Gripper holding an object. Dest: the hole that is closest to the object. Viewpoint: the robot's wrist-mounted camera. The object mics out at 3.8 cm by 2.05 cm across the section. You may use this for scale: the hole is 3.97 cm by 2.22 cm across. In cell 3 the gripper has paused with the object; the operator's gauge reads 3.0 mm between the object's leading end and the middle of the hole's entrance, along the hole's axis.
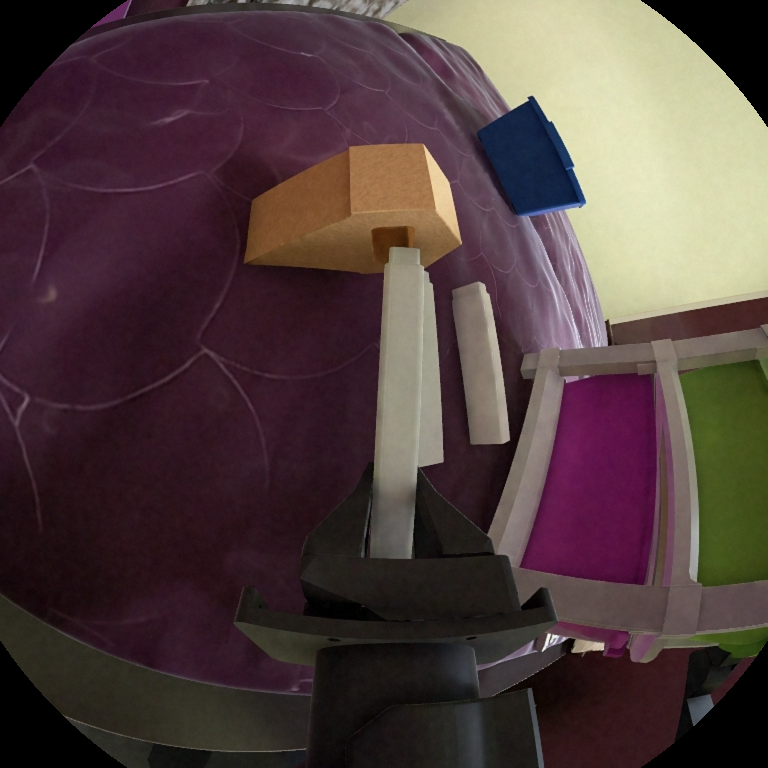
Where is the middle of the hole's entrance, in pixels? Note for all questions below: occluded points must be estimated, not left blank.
(392, 246)
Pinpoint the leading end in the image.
(402, 262)
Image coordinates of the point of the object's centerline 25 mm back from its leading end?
(401, 301)
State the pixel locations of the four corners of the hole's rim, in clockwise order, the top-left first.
(370, 227), (416, 225), (410, 262), (373, 264)
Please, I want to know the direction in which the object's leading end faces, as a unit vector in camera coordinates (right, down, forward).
[0.05, -0.99, 0.11]
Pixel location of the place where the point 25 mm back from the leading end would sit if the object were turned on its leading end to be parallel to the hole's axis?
(406, 301)
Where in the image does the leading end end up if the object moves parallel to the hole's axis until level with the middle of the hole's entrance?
(402, 257)
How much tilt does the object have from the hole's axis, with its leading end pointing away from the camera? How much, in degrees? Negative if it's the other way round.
1
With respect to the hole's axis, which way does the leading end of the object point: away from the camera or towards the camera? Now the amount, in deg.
1° away
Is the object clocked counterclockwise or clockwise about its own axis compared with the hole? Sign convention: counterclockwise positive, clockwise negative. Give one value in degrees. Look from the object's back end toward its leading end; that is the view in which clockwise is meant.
-1
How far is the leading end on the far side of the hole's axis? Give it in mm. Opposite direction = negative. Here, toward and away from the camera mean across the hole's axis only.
14.1
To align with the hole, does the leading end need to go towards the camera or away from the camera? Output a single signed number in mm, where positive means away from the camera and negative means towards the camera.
-14.1
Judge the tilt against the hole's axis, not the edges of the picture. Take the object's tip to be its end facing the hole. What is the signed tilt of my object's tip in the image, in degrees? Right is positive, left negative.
7°
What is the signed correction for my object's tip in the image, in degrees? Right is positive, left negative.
-7°
